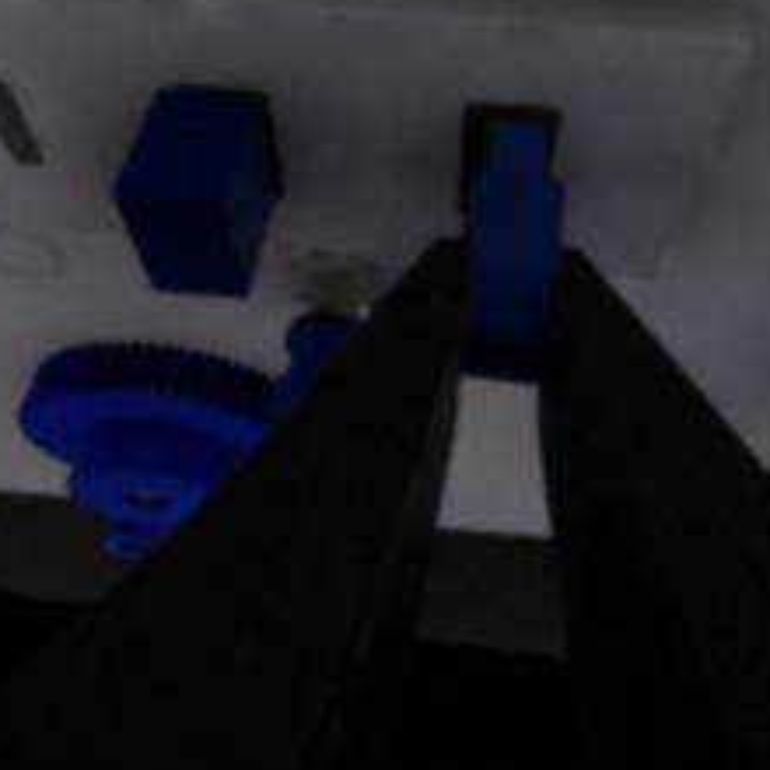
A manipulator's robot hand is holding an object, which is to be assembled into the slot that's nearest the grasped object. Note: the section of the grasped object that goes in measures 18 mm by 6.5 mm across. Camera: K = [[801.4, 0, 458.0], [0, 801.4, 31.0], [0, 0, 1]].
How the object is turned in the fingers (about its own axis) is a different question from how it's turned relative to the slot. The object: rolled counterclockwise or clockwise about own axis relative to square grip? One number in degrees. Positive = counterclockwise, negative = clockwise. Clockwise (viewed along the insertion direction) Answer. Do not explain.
-6
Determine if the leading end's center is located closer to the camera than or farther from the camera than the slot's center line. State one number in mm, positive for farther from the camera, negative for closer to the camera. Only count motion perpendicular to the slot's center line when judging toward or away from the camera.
-2.5
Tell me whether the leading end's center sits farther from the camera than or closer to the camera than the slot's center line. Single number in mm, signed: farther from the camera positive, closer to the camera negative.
-2.5
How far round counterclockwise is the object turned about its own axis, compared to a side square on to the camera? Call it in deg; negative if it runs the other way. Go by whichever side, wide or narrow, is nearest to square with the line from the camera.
-9
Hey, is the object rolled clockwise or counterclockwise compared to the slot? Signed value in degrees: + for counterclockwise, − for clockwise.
-5
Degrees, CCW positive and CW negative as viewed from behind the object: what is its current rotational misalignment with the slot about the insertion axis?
-5°
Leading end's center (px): (506, 157)
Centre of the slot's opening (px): (505, 167)
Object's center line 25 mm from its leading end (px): (499, 350)
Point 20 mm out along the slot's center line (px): (501, 311)
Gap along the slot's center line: 0.5 mm
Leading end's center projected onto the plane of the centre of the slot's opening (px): (506, 154)
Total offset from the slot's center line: 2.5 mm
